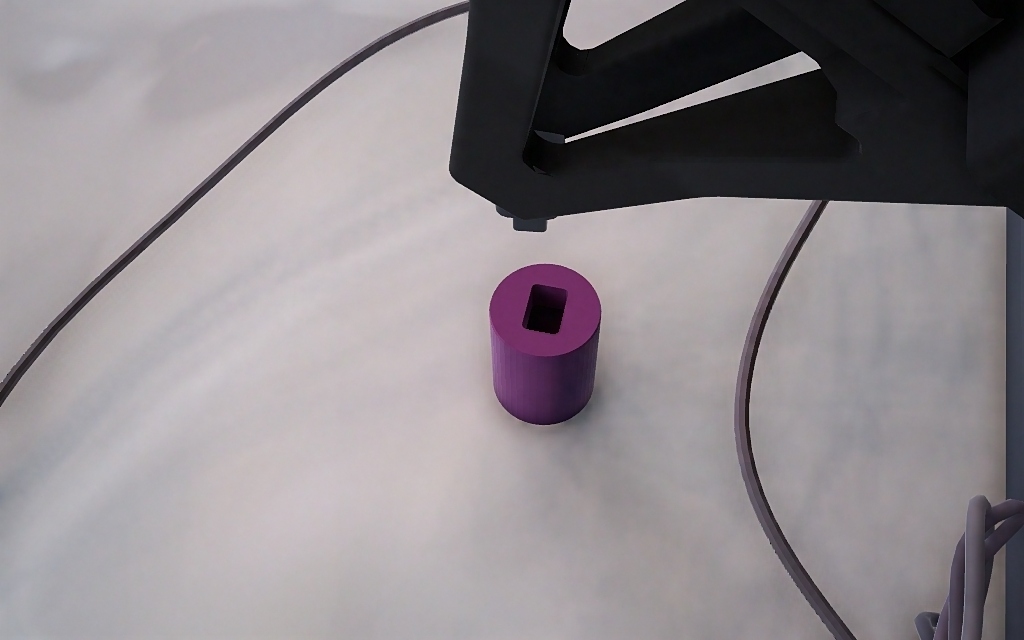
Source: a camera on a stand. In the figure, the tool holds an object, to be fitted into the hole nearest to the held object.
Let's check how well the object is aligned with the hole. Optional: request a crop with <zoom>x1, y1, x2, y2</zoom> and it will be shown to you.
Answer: <zoom>400, 100, 640, 340</zoom>
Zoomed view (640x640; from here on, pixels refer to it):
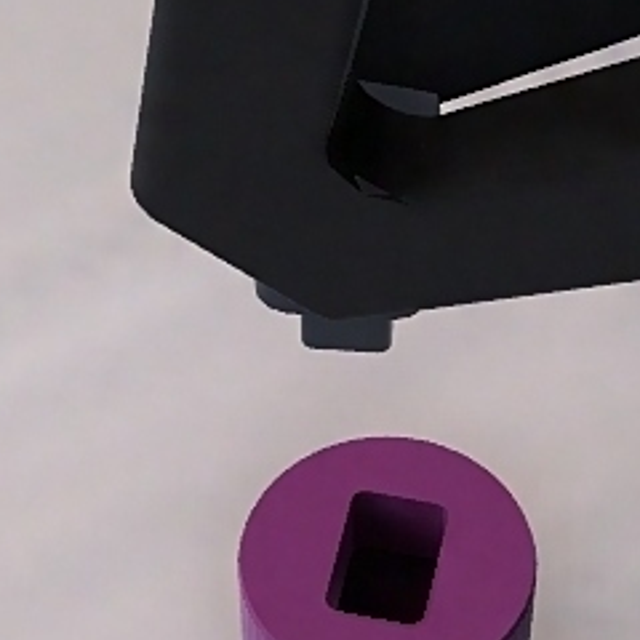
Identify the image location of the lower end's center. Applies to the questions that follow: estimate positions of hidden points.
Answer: [351, 295]
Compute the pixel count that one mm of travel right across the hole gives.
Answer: 14.9
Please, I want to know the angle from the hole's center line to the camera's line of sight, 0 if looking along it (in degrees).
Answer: 33
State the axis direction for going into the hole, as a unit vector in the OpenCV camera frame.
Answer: [0.01, 0.53, 0.85]
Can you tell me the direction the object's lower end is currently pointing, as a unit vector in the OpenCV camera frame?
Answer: [0.02, 0.55, 0.84]
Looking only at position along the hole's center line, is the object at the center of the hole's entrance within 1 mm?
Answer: No
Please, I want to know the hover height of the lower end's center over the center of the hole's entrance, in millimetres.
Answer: 24.0
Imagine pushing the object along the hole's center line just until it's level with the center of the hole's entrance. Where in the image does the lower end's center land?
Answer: [350, 514]
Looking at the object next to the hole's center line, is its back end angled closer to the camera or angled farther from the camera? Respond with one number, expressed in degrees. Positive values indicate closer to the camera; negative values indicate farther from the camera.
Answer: -1
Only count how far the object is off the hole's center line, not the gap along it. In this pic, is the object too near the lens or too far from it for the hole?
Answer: Too far
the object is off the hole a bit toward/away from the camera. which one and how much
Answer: away, 3.4 mm
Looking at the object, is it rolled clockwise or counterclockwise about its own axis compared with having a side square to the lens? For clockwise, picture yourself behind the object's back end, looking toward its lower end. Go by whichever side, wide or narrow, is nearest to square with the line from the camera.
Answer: Clockwise
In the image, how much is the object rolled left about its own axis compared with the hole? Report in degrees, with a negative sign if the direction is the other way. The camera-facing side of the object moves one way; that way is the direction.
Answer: -7
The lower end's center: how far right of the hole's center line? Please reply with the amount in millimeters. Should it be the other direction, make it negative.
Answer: -2.5
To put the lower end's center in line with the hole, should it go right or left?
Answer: Right
